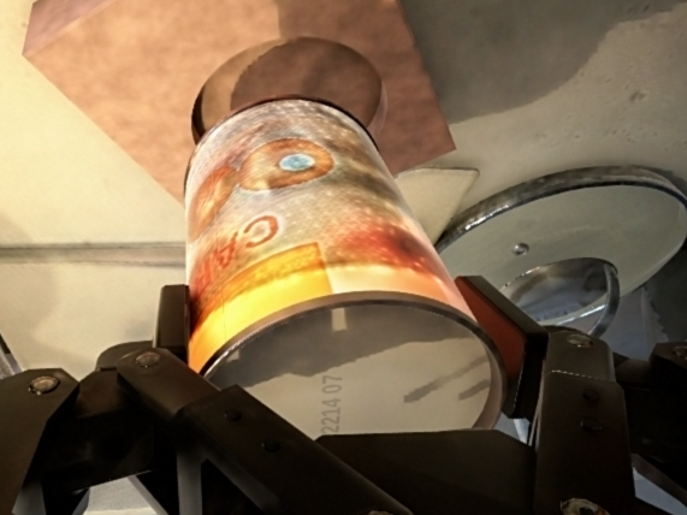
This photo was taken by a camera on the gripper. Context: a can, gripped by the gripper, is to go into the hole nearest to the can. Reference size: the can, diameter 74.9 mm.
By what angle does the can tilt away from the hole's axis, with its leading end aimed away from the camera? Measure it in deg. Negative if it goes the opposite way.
18

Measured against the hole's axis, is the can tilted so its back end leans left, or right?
Right

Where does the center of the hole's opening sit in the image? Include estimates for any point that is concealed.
(289, 123)

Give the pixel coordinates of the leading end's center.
(283, 190)

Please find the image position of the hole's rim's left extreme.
(194, 141)

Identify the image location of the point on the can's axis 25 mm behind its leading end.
(293, 227)

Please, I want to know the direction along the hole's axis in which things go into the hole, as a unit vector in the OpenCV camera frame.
[-0.08, -0.82, 0.56]

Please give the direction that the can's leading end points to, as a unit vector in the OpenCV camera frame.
[-0.09, -0.60, 0.79]

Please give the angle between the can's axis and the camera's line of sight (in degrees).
31

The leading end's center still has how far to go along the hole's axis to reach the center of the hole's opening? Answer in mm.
35.4 mm

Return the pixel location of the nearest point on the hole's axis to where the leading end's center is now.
(300, 188)

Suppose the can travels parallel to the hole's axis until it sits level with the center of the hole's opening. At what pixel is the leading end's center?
(273, 126)

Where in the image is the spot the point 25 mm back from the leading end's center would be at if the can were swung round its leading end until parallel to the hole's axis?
(291, 243)
